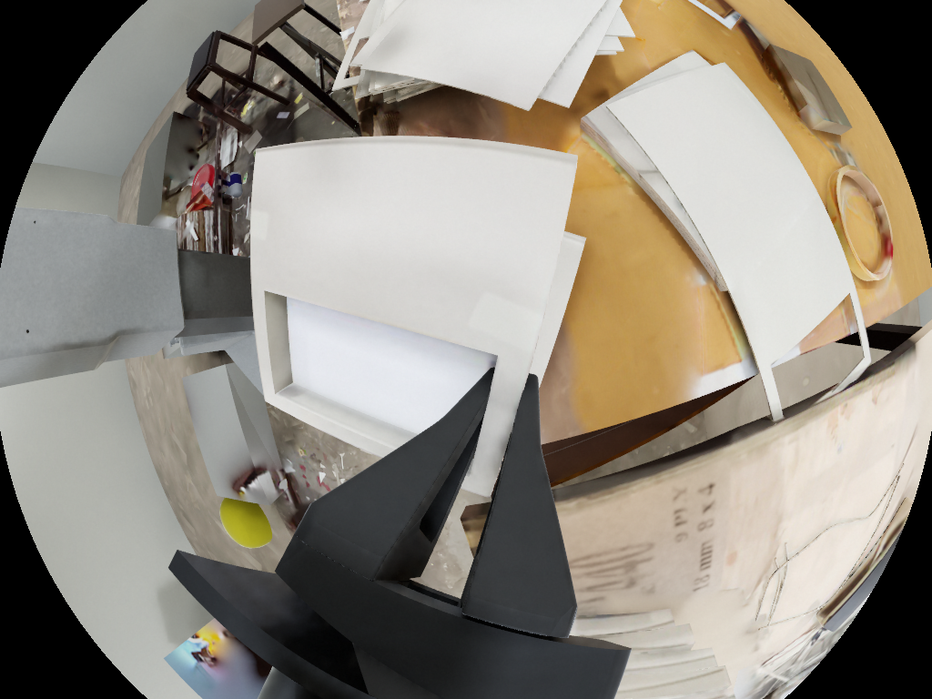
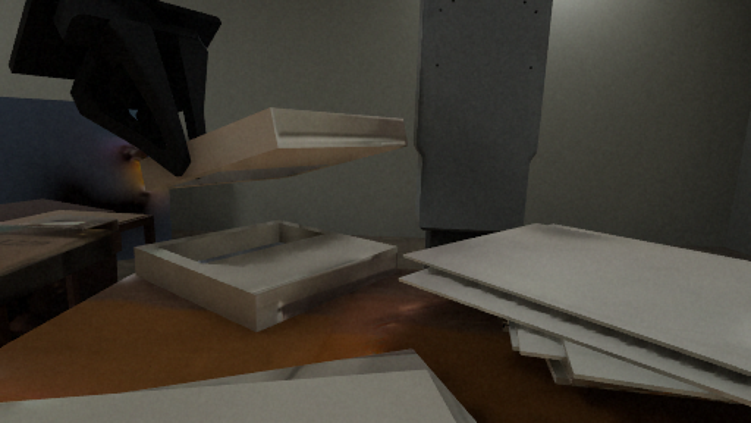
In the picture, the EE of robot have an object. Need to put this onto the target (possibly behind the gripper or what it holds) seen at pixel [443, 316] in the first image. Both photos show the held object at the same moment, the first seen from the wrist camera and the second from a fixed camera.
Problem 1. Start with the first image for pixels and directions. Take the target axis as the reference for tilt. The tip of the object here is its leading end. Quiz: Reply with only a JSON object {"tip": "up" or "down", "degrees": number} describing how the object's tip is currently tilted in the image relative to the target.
{"tip": "up", "degrees": 15}

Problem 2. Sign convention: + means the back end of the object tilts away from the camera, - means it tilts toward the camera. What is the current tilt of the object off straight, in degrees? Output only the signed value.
+4

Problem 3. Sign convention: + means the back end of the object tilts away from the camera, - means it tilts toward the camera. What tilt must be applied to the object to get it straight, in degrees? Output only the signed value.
-4

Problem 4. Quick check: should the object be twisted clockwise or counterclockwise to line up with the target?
clockwise

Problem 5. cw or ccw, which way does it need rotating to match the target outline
cw

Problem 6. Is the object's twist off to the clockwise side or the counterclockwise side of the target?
counterclockwise

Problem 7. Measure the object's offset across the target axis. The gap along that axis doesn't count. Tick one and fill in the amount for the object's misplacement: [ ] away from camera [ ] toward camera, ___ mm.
Away from camera, 7.6 mm

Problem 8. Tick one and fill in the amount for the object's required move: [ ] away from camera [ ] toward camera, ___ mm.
Toward camera, 7.6 mm

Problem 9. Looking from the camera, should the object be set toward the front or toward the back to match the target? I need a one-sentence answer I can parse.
It should be set toward the front.

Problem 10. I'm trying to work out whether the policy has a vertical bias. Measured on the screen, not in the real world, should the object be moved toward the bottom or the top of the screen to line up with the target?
Bottom
